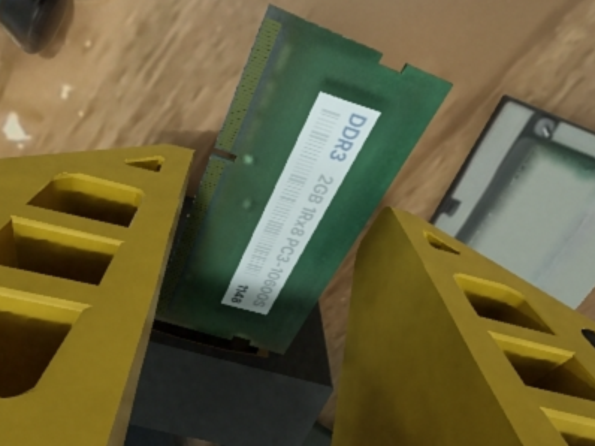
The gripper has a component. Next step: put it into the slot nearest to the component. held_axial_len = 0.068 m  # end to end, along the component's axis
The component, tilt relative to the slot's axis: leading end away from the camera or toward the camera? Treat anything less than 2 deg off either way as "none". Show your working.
Leading end at (218, 334)
50 mm back along its center line: (313, 146)
If it were straight, that would be at (304, 128)
The difference has a component of 10.6 px toward the camera
At about 1.76 px/mm, that's 10.6 / 1.76 = 6.0 mm
Its tail end leans asin(6.0 / 50) = 7° that way, so its leading end points away from the camera
Final answer: Away
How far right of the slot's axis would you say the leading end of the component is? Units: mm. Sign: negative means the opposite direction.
5.5
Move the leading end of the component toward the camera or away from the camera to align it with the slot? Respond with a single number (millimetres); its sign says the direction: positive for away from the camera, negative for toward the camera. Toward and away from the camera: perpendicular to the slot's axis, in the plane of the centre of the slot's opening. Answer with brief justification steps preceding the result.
Leading end at (218, 334), slot at (193, 331)
Gap along the axis ≈ 9.0 mm
Pushed straight in, it lands at (205, 364)
Its miss has a component of 25.7 px toward the camera
Scale that way ≈ 3.18 px/mm
Offset = 25.7 / 3.18 = 8.1 mm
Final answer: 8.1
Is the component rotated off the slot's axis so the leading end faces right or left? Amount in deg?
Left, 3 deg
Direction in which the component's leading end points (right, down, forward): [-0.37, 0.78, 0.51]
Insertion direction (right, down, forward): [-0.35, 0.85, 0.40]
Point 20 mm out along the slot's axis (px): (218, 265)
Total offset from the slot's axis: 9.8 mm
